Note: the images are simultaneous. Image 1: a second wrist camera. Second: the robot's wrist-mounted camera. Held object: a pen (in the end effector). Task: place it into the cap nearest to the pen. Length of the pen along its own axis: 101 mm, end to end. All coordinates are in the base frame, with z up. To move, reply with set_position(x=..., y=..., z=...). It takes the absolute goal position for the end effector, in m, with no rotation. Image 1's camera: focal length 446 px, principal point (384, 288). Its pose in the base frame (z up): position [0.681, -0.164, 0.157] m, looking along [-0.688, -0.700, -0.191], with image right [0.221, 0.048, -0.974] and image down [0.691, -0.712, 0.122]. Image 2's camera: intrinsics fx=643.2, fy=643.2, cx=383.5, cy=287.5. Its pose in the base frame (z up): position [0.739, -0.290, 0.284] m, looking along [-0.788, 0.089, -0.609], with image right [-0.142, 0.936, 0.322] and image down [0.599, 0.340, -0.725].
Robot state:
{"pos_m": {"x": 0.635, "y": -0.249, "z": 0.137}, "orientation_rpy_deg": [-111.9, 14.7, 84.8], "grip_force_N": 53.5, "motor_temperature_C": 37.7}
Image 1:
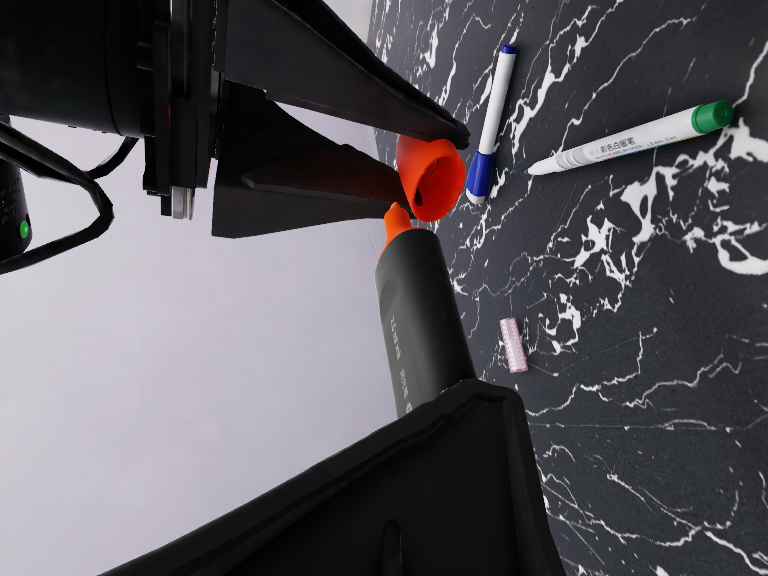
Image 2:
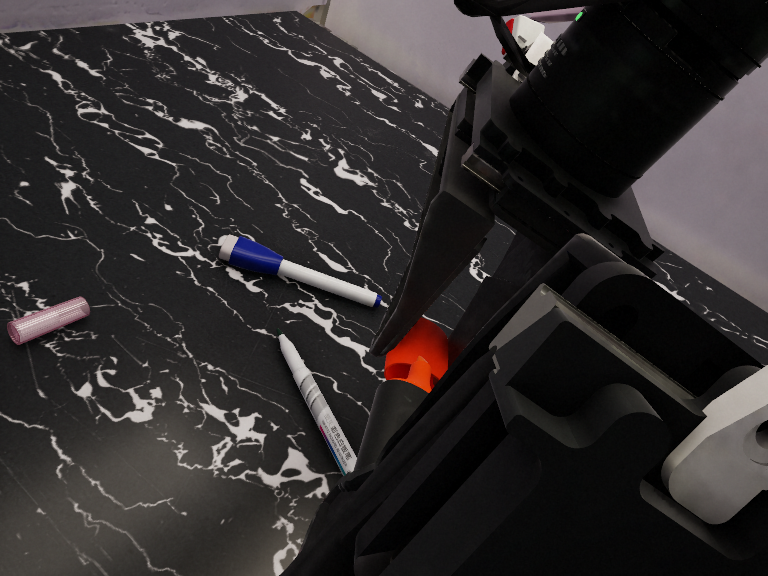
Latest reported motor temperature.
37.7 C

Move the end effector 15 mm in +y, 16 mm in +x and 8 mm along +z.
set_position(x=0.651, y=-0.234, z=0.145)

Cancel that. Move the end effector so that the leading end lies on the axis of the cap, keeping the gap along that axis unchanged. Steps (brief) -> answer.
Now at {"x": 0.635, "y": -0.249, "z": 0.137}
Move by {"x": 0.001, "y": 0.002, "z": -0.016}
x: 0.635 + 0.001 = 0.636
y: -0.249 + 0.002 = -0.247
z: 0.137 - 0.016 = 0.121
Final answer: set_position(x=0.636, y=-0.247, z=0.121)
